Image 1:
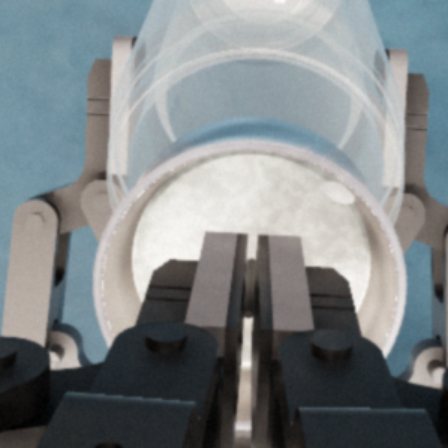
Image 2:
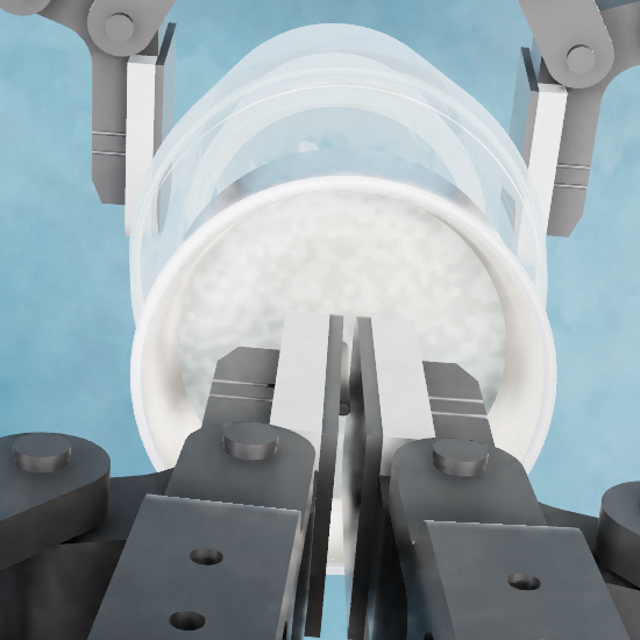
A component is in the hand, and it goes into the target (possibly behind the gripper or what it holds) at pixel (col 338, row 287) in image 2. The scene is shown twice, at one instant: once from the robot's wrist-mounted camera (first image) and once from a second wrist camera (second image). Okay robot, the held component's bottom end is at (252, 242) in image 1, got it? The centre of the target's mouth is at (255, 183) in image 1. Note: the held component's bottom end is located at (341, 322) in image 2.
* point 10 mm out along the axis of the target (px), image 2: (338, 299)
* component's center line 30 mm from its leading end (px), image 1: (248, 314)
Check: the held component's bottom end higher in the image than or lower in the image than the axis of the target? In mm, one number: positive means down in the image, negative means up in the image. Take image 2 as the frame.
+0.3
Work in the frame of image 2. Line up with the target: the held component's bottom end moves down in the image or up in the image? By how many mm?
up, 0.3 mm
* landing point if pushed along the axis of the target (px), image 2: (339, 289)
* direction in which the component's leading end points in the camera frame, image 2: [0.03, -0.29, 0.96]
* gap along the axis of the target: 25.2 mm
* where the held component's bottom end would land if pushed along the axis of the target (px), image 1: (255, 182)
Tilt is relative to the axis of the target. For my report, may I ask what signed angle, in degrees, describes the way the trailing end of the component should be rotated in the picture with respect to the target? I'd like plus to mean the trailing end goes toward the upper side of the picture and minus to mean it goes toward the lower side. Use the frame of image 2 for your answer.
+8°
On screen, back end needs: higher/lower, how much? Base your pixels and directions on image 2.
Higher, 8°
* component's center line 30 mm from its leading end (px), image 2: (343, 410)
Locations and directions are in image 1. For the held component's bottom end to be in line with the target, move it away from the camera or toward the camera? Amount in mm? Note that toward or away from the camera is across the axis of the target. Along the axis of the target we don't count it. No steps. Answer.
away, 0.2 mm
